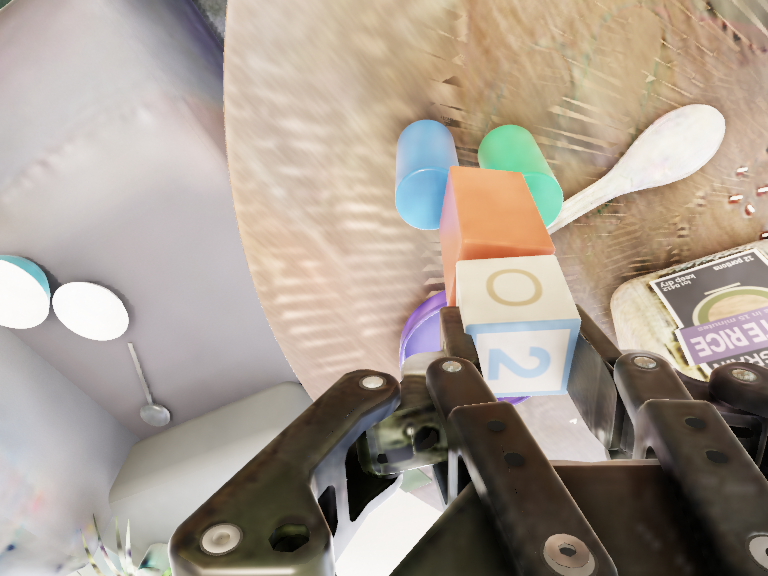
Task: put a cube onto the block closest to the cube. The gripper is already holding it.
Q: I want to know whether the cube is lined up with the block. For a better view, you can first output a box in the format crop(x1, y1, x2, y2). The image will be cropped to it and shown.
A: crop(400, 200, 590, 390)
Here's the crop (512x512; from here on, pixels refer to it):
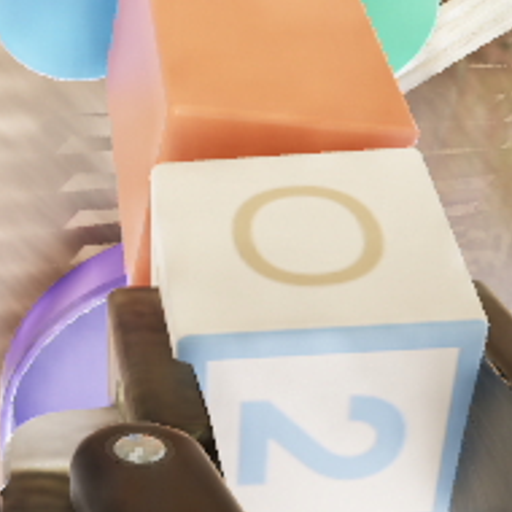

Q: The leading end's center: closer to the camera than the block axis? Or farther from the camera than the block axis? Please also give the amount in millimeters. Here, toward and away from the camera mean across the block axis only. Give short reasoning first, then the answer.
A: Leading end at (277, 254), block at (268, 223)
Gap along the axis ≈ 2.4 mm
Pushed straight on, it lands at (274, 242)
Its miss has a component of 19.3 px farther from the camera
Scale that way ≈ 6.62 px/mm
Offset = 19.3 / 6.62 = 2.9 mm
So: 2.9 mm farther

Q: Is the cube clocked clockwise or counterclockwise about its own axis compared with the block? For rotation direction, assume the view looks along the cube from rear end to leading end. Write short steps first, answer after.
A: Across its leading end, its midline runs from (150, 261) to (406, 246)
Matched to the block, that would run from (152, 243) to (402, 264)
So it's rolled about 11° counterclockwise
So: Counterclockwise

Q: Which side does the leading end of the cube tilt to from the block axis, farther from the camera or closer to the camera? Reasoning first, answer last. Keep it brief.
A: If it were straight, the cube would be seen about 37° from end-on
It's seen about 41° from end-on
Its rear end leans 41 - 37 = 4° farther from the camera, so its leading end points closer to the camera
So: Closer

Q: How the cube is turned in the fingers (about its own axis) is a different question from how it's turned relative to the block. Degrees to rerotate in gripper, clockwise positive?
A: +3°
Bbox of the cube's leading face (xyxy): [149, 142, 420, 353]
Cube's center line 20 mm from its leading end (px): (306, 369)
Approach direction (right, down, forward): [0.03, -0.58, 0.81]
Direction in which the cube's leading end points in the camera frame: [0.02, -0.62, 0.78]
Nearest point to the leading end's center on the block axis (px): (271, 235)
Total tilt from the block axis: 3°
